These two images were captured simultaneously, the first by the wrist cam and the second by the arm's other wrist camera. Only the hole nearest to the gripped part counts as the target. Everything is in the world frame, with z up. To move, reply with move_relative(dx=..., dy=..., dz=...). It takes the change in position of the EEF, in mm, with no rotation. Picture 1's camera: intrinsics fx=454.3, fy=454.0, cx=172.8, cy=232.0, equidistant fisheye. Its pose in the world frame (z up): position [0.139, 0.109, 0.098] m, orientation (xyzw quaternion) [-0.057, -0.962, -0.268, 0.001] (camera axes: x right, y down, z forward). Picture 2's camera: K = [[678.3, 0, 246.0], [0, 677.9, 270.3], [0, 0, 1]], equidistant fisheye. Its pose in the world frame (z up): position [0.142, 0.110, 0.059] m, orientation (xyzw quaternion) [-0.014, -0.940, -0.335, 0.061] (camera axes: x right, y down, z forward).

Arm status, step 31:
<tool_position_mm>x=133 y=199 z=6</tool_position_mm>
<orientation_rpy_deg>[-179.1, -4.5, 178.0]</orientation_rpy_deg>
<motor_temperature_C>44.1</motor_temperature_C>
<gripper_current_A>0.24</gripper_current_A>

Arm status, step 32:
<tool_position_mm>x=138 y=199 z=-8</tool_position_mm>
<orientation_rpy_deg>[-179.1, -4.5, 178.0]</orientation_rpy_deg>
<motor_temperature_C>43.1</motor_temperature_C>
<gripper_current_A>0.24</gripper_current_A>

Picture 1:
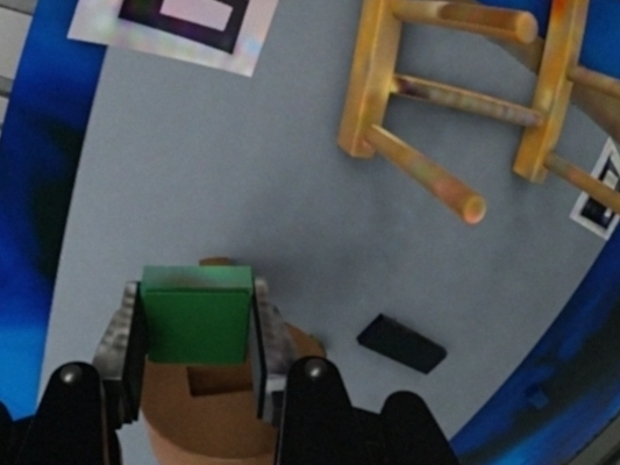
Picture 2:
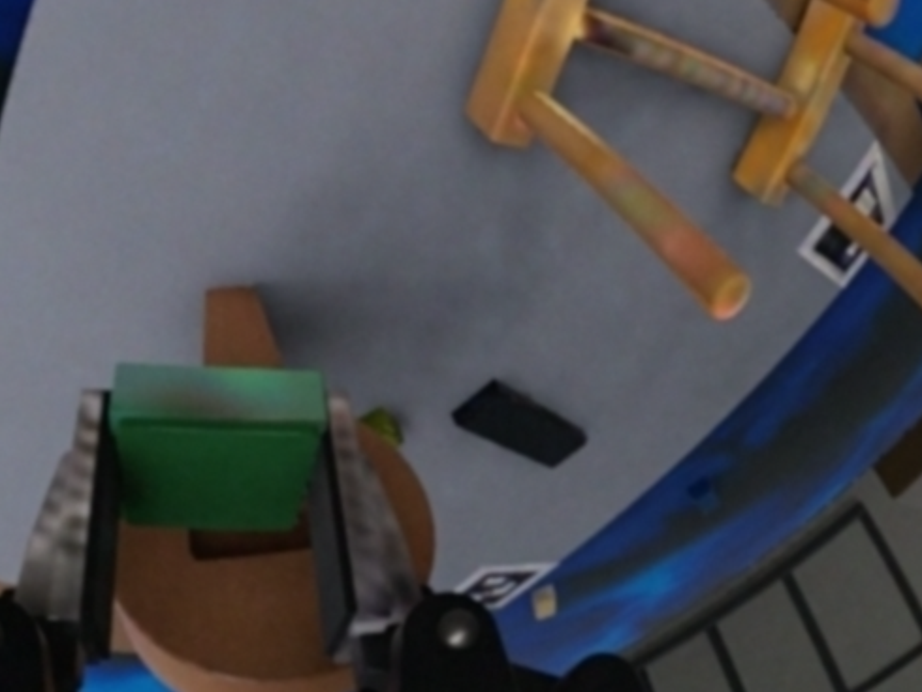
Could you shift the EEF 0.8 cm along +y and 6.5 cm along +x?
move_relative(dx=65, dy=8, dz=0)

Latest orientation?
[-179.1, -4.5, 178.0]

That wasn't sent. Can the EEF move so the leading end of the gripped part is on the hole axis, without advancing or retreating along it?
move_relative(dx=-13, dy=0, dz=-8)

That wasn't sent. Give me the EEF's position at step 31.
x=133 y=199 z=6
